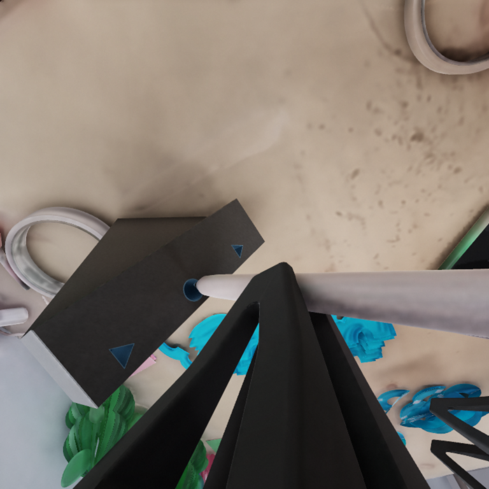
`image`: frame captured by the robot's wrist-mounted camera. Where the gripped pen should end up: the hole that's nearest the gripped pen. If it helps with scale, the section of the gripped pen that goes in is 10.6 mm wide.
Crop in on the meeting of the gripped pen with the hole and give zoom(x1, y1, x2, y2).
zoom(150, 220, 250, 320)
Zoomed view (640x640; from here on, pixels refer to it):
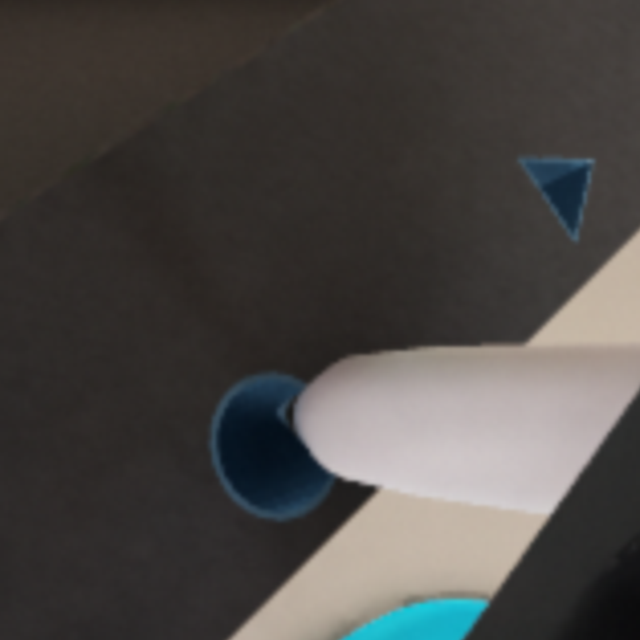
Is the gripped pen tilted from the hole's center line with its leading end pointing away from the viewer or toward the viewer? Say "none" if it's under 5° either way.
away
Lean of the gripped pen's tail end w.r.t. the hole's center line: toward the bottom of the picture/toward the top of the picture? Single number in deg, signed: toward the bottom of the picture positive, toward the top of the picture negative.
9
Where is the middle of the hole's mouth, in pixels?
(276, 445)
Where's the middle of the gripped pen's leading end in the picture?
(284, 412)
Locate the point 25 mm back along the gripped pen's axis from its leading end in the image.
(406, 419)
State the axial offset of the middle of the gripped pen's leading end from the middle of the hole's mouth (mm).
1.8
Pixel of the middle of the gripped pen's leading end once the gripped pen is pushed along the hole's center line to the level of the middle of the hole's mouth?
(273, 416)
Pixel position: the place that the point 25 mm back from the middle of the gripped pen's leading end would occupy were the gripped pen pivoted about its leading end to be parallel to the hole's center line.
(458, 338)
